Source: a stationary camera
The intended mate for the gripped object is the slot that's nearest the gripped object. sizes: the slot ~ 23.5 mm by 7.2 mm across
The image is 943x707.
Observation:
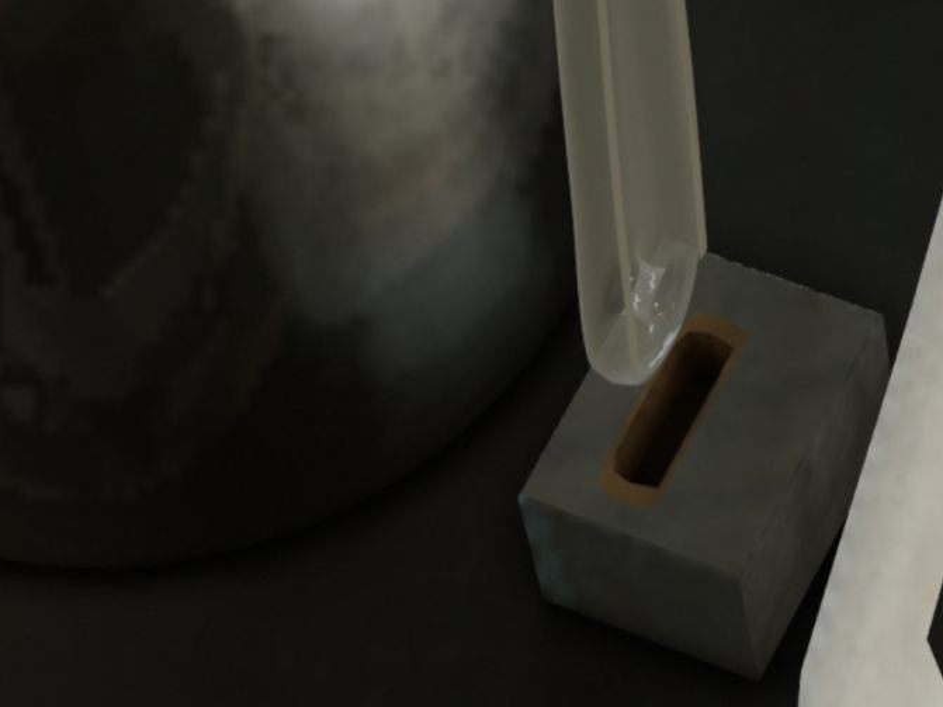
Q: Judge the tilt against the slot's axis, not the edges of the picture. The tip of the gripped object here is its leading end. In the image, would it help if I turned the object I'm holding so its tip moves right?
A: Yes
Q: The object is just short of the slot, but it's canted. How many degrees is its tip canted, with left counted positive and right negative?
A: +4°
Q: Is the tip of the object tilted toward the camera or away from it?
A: toward
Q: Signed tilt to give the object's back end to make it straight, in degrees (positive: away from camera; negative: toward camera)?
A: -4°
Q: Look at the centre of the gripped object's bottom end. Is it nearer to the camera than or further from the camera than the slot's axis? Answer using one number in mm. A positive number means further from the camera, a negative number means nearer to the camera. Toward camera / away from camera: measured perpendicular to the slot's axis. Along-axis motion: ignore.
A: -13
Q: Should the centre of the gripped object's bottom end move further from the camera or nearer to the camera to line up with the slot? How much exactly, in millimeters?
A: Further, 13 mm
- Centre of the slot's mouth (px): x=670, y=407
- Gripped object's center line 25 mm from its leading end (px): x=639, y=225
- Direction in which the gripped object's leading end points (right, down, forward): [0.11, 0.56, 0.82]
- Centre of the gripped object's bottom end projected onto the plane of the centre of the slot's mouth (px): x=680, y=499
